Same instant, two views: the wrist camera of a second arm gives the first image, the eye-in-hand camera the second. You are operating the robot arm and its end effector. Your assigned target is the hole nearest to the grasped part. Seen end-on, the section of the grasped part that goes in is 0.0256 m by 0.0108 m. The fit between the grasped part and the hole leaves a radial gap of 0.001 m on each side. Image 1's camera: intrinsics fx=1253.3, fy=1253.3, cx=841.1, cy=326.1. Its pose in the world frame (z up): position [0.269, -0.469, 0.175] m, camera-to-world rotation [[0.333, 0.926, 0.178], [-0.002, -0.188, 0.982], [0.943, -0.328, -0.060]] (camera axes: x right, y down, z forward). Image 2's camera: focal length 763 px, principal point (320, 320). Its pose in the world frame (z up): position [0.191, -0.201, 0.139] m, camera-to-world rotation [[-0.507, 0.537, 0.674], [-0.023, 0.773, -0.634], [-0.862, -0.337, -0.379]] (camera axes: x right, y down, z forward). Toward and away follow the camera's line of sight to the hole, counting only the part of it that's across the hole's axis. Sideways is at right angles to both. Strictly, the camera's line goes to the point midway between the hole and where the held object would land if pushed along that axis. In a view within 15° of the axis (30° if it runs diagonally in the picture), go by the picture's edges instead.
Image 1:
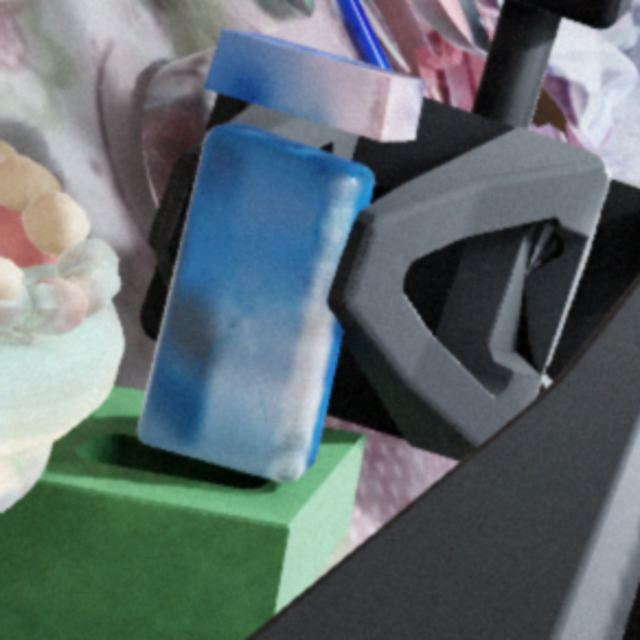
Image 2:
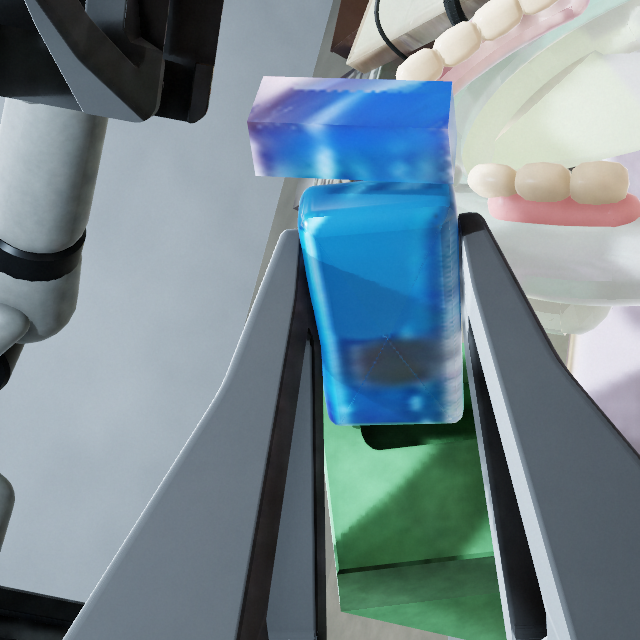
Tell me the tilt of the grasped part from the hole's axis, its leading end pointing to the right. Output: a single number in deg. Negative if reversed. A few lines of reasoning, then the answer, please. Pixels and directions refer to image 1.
Leading end at (224, 460)
50 mm back along its center line: (284, 148)
If it were straight, that would be at (277, 146)
The difference has a component of 6.9 px to the right
At about 7.42 px/mm, that's 6.9 / 7.42 = 0.9 mm
Its tail end leans asin(0.9 / 50) = 1° that way, so its leading end points to the left
Answer: -1
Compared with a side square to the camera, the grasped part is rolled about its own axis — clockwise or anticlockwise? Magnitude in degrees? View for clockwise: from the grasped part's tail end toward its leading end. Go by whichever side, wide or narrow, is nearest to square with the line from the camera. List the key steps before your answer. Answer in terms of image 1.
Across its leading end, its midline runs from (146, 439) to (302, 480)
Square to the camera, that would run from (135, 450) to (309, 469)
So it's rolled about 23° clockwise
Answer: 23 degrees clockwise
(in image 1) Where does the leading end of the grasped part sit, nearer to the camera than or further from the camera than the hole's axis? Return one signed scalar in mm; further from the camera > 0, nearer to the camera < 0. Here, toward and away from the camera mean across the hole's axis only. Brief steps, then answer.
Image 1: leading end at (224, 460), hole at (180, 460)
Image 2: leading end at (394, 407), hole at (430, 414)
Let g be the gap along the axis, d the offset away from image 1's camera, and s the offset to the right in image 1
s ≈ 6.2 mm
In image 1 it looks 0.7 mm out along the axis: 0.93 g + 0.36 d - 0.01 s = 0.7
In image 2 it looks 0.5 mm out along the axis: 0.54 g - 0.71 d - 0.45 s = 0.5
Solving: g = 2.0 mm, d = -3.1 mm
Answer: -3.1
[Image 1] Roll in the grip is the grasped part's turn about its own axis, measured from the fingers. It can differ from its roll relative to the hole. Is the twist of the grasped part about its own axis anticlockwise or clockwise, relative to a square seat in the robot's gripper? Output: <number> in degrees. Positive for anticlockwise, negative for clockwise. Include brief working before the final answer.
Across its leading end, its midline runs from (146, 439) to (302, 480)
Square in the fingers, that would run from (145, 440) to (303, 480)
So it's rolled about 1° clockwise
Answer: -1
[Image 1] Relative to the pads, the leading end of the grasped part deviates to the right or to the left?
Right
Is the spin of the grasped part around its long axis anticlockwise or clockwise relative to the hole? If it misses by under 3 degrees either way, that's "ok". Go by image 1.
Clockwise
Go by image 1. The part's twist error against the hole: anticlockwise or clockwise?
The twist error is clockwise.
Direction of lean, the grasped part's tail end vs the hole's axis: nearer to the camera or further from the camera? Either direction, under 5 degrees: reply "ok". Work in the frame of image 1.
ok
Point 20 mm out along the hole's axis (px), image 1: (199, 339)
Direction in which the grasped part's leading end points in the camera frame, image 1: [-0.27, 0.94, 0.19]
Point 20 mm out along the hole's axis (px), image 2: (437, 352)
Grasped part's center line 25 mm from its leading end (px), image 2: (394, 324)
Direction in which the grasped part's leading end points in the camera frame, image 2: [0.08, 0.64, 0.76]
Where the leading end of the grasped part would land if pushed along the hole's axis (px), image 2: (394, 412)
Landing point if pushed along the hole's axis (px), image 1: (222, 472)
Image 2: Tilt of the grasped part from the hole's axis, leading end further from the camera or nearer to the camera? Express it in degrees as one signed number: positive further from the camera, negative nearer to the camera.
0
